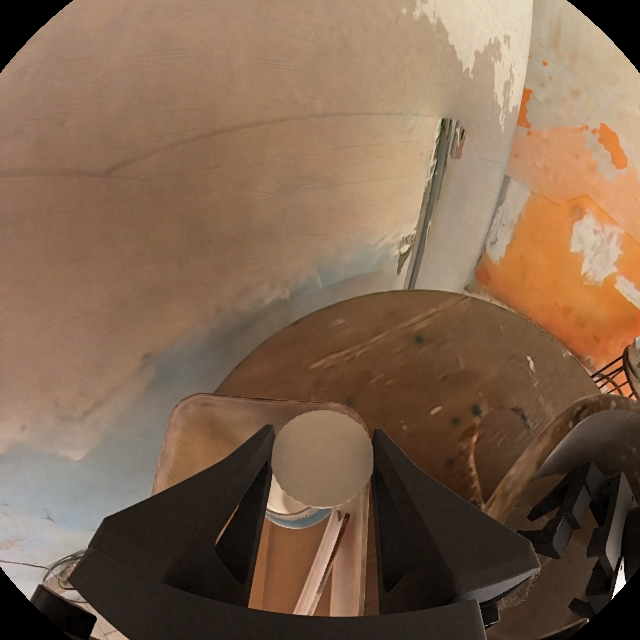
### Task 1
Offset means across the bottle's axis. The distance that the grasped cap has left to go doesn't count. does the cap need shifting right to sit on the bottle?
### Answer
no

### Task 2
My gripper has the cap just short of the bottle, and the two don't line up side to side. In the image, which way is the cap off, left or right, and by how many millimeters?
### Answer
Right, 15.9 mm

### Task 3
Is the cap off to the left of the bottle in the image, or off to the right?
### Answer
It's off to the right.

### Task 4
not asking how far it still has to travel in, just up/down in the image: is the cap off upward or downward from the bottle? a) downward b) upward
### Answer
b

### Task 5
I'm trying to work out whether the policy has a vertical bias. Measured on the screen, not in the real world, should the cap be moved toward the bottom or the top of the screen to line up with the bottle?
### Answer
Bottom

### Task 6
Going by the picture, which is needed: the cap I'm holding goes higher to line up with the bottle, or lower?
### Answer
lower
